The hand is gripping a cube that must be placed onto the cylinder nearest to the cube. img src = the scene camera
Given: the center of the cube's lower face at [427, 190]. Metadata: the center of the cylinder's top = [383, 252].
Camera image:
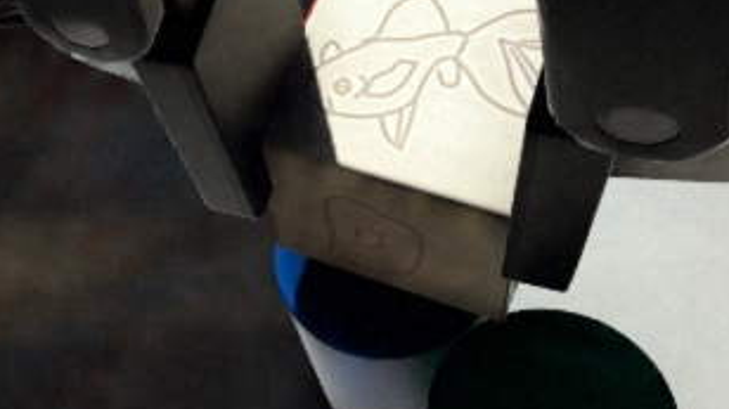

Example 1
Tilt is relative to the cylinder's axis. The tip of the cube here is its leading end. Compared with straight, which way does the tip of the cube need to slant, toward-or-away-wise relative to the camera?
Away from the camera

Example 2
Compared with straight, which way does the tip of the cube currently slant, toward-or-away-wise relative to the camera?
Toward the camera

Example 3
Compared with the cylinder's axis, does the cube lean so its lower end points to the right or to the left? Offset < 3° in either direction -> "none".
none

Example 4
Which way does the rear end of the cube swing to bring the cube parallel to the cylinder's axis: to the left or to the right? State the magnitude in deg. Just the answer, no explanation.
Left, 2°

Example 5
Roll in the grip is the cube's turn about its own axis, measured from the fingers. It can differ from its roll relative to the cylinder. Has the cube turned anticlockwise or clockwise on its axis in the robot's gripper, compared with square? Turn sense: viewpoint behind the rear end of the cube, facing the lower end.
Clockwise

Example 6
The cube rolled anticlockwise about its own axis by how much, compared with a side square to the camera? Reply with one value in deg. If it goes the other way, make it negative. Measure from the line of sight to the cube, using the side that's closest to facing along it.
-21

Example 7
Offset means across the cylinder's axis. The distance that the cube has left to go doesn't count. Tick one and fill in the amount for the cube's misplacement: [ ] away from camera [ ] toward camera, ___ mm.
Away from camera, 7.3 mm

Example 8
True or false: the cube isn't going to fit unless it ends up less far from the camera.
True

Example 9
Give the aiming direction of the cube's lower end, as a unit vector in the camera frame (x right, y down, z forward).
[0.26, 0.41, 0.88]

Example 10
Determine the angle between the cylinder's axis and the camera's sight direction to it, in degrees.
21°

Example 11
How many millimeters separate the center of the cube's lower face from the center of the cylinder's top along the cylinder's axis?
2.4 mm

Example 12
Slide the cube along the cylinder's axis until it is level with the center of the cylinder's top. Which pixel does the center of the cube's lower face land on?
[427, 197]

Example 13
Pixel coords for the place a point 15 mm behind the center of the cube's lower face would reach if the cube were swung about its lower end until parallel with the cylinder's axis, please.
[423, 139]

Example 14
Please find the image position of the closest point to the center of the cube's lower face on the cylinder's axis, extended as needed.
[382, 246]

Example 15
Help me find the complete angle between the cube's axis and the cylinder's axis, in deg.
4°
